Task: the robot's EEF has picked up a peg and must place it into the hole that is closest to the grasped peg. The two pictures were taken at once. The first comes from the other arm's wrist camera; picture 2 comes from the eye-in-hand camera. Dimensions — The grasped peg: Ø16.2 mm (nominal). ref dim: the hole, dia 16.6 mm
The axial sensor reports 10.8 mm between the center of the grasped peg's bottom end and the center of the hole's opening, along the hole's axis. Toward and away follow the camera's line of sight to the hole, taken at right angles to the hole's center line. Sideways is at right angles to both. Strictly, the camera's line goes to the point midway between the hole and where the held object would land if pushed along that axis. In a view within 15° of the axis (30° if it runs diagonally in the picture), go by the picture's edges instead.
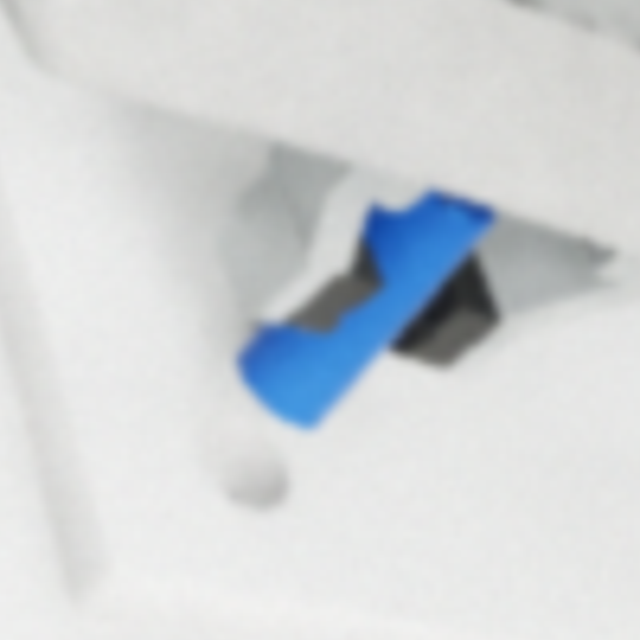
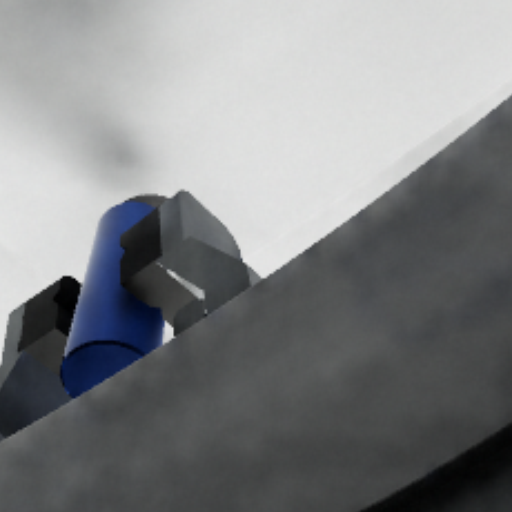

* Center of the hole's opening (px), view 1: (244, 459)
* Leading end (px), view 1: (279, 388)
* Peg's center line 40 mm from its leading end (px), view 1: (420, 219)
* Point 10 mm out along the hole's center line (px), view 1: (279, 430)
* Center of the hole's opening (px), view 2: (149, 222)
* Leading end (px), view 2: (134, 233)
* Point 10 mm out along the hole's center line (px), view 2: (149, 252)
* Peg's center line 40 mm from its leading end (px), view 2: (114, 347)
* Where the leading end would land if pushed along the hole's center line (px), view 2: (134, 201)
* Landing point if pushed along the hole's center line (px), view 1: (242, 420)
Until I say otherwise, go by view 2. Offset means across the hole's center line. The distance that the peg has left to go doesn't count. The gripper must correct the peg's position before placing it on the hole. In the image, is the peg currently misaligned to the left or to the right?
To the left
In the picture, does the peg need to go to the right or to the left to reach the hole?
It needs to go to the right.
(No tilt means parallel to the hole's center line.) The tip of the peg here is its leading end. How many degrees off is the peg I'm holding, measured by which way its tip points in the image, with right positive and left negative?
5°
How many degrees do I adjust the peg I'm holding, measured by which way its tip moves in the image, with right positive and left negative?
-5°
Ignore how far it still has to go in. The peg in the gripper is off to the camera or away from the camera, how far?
To the camera, 6 mm.
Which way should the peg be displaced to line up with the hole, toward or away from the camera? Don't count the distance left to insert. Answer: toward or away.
away
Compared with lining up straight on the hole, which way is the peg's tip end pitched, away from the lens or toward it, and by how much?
Away from the lens, 13°
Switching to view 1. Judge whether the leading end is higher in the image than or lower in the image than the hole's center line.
Higher
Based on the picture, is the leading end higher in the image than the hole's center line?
Yes
